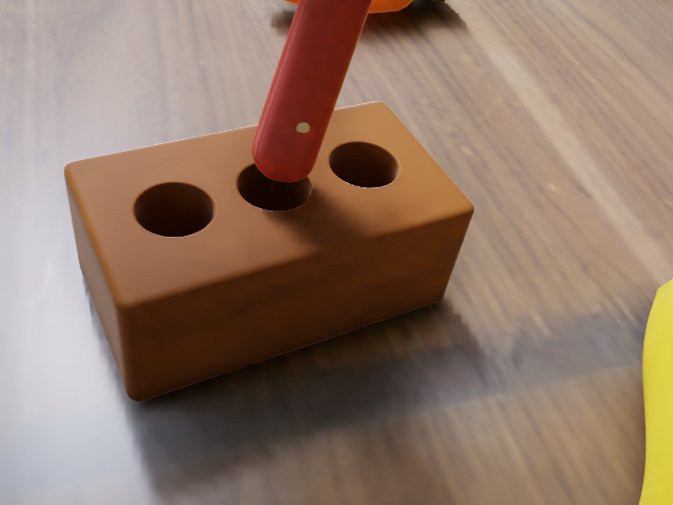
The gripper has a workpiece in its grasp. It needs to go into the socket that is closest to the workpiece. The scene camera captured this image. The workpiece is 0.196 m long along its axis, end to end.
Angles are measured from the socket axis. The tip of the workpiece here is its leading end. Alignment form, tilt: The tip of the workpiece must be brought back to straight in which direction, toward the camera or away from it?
The tip must be brought back 7° away from the camera.

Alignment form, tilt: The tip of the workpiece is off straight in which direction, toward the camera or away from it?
The tip is off straight by 7° toward the camera.

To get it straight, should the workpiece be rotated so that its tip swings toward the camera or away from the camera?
Away from the camera

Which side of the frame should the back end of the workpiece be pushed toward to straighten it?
Left

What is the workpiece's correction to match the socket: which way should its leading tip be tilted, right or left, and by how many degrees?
Right, 13 degrees

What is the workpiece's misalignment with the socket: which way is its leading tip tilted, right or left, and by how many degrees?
Left, 13 degrees
